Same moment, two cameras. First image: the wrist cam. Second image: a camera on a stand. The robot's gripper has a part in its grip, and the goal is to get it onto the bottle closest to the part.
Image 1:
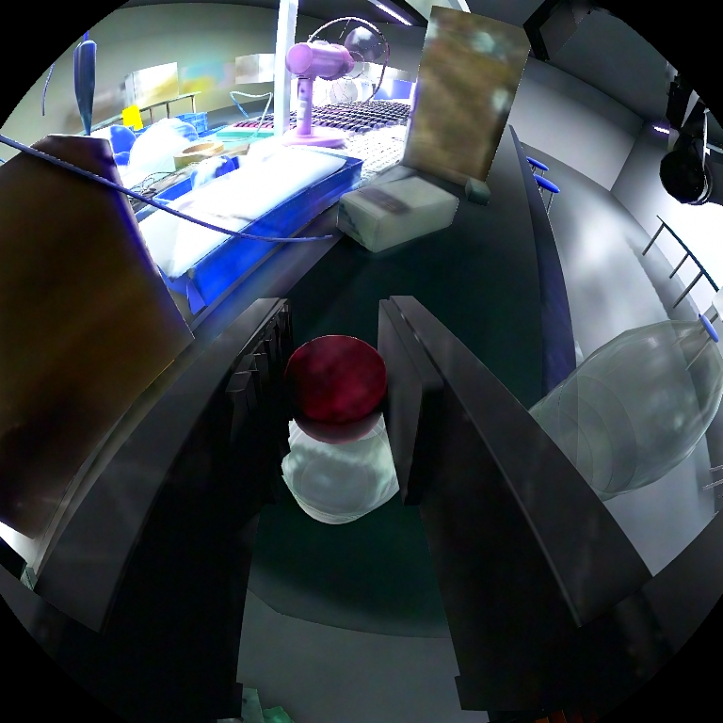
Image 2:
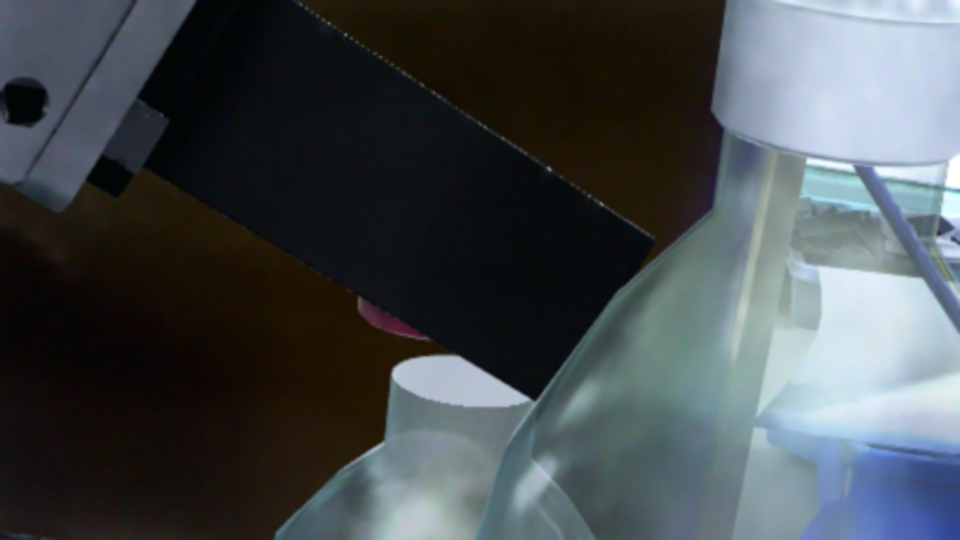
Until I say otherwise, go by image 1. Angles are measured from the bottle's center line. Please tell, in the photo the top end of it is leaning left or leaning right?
left
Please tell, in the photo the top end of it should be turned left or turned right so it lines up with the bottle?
right
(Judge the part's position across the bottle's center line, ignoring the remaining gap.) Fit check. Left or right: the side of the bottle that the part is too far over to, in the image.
Left
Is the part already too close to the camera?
Yes
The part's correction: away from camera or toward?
Away from the camera.
